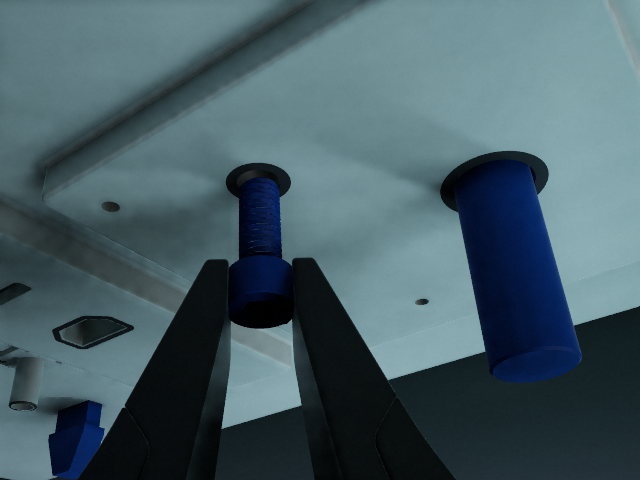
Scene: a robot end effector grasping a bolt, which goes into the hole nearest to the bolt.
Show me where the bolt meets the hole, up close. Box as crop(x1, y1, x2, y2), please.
crop(170, 130, 360, 320)
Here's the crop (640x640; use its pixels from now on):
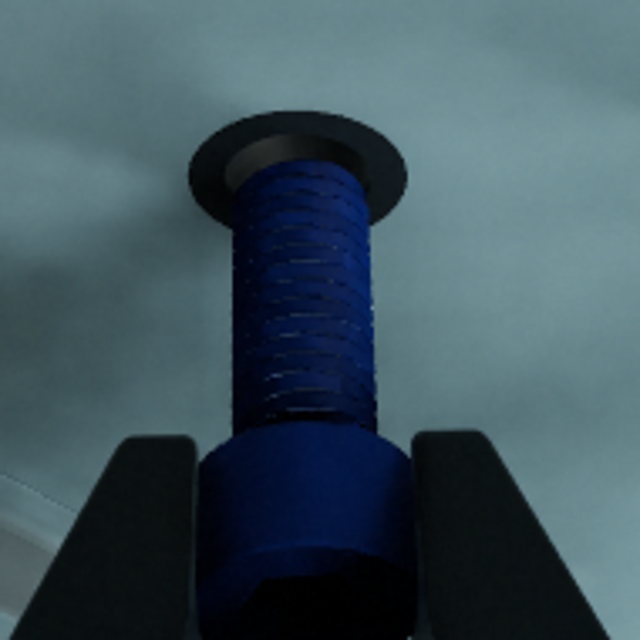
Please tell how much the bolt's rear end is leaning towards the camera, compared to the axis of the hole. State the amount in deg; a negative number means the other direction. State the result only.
5
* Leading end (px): (300, 204)
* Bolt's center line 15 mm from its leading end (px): (304, 407)
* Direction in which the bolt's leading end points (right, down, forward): [-0.07, -0.80, 0.60]
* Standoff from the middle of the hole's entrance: 2 mm
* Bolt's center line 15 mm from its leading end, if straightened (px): (302, 419)
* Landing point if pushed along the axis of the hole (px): (300, 181)
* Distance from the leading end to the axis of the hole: 0 mm
